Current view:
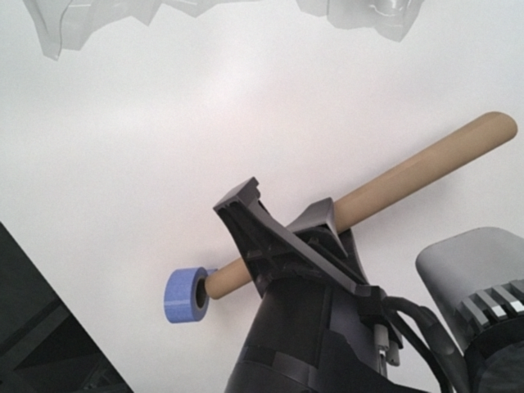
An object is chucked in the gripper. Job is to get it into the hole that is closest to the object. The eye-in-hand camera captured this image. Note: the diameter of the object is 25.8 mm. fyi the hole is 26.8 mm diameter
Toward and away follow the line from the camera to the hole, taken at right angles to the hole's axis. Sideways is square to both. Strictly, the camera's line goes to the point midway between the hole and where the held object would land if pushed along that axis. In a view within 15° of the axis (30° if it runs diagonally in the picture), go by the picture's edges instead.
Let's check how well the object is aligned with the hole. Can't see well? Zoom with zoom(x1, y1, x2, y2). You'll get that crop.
zoom(170, 240, 270, 340)
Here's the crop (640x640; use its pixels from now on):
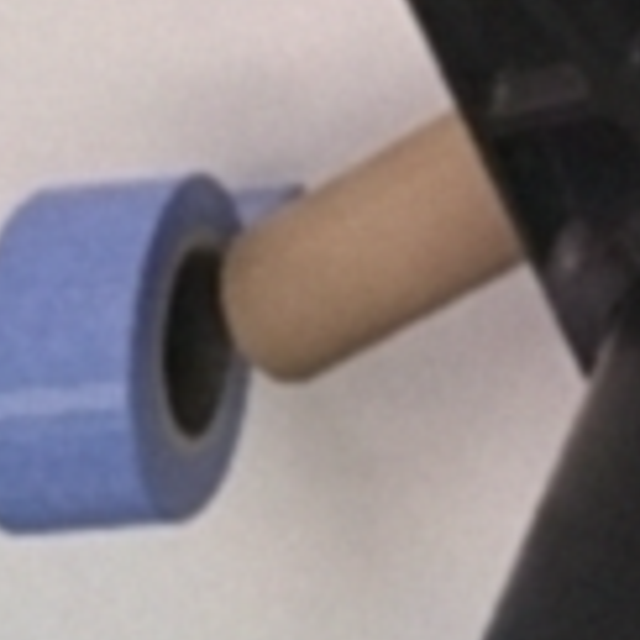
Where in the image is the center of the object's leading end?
[269, 308]
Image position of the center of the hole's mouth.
[199, 337]
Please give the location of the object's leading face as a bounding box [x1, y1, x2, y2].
[214, 233, 320, 388]
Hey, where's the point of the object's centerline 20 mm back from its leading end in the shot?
[364, 254]
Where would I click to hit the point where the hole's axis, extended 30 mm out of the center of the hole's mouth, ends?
[393, 320]
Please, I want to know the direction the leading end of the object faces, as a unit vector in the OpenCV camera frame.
[-0.82, 0.53, 0.22]
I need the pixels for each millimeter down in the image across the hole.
7.3
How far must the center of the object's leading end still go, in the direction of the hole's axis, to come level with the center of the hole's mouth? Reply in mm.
5.3 mm
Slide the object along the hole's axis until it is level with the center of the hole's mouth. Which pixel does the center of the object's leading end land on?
[237, 311]
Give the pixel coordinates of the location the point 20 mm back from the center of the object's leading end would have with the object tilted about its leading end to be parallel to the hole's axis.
[388, 297]
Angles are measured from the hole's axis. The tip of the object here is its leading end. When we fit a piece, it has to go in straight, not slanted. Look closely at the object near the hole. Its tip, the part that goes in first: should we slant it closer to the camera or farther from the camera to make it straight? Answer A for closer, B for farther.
A
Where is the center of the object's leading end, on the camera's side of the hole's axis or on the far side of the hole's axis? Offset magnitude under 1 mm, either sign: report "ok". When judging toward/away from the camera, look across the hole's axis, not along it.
far side
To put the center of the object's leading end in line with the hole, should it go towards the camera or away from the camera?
towards
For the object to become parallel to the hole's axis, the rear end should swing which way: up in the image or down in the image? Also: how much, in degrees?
19 degrees down
